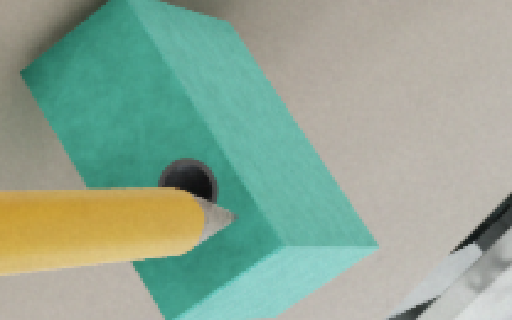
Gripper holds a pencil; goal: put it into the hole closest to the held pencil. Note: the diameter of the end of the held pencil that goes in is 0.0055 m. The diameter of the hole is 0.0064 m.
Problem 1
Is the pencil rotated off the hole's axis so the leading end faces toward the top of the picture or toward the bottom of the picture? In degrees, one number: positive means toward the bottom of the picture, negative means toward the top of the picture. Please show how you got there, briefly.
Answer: Leading end at (236, 216)
50 mm back along its center line: (52, 229)
If it were straight, that would be at (30, 206)
The difference has a component of 20.9 px toward the bottom of the picture
At about 10.91 px/mm, that's 20.9 / 10.91 = 1.9 mm
Its rear end leans asin(1.9 / 50) = 2° that way, so its leading end points toward the top of the picture
=> -2
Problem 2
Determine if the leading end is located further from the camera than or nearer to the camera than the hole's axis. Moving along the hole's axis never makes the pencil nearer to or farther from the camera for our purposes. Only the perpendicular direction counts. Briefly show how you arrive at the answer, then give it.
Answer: Leading end at (236, 216), hole at (187, 190)
Gap along the axis ≈ 0.8 mm
Pushed straight in, it lands at (238, 216)
Its miss has a component of 52.6 px nearer to the camera
Scale that way ≈ 7.92 px/mm
Offset = 52.6 / 7.92 = 6.6 mm
=> nearer
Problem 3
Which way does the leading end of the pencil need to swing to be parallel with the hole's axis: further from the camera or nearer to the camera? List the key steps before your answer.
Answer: If it were straight, the pencil would be seen about 22° from end-on
It's seen about 19° from end-on
Its rear end leans 22 - 19 = 3° nearer to the camera, so its leading end points further from the camera
=> nearer
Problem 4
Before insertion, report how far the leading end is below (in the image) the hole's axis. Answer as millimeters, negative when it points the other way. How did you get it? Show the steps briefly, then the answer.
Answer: Leading end at (236, 216), hole at (187, 190)
Gap along the axis ≈ 0.8 mm
Pushed straight in, it lands at (238, 216)
Its miss has a component of 22.9 px toward the bottom of the picture
Scale that way ≈ 8.47 px/mm
Offset = 22.9 / 8.47 = 2.7 mm
=> 2.7
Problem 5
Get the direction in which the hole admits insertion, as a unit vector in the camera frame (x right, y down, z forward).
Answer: [0.56, 0.13, 0.82]
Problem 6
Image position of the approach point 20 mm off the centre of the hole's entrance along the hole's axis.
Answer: (113, 185)
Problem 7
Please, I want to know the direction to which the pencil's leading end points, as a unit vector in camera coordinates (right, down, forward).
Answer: [0.52, 0.10, 0.85]
